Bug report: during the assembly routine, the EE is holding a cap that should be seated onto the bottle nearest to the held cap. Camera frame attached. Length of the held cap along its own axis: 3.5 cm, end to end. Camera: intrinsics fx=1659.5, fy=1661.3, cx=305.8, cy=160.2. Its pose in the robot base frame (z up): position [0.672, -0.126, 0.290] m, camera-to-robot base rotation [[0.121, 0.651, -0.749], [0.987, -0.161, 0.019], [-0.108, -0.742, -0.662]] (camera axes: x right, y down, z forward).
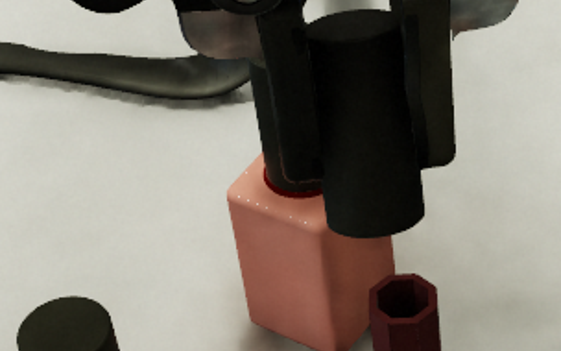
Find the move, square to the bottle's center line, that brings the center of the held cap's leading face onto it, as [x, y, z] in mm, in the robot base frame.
[3.8, 2.8, 0.0]

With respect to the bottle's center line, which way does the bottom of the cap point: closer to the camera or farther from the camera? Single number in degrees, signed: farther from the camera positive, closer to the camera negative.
-20

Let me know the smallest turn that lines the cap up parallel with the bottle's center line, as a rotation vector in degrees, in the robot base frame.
[1, 20, 0]

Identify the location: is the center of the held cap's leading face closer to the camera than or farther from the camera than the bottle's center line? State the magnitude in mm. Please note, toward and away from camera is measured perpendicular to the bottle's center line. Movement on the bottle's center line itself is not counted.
Farther, 3.5 mm

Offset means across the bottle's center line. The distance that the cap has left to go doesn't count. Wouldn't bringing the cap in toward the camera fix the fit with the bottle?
Yes

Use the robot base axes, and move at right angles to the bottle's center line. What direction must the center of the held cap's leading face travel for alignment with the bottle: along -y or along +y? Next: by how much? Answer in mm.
+y, 2.8 mm

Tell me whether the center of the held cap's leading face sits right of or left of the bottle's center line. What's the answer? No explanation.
Left

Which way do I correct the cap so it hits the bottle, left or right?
right

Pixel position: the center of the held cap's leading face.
(375, 217)

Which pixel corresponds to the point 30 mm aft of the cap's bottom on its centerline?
(355, 51)

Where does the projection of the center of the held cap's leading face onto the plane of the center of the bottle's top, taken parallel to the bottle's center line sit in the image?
(383, 286)
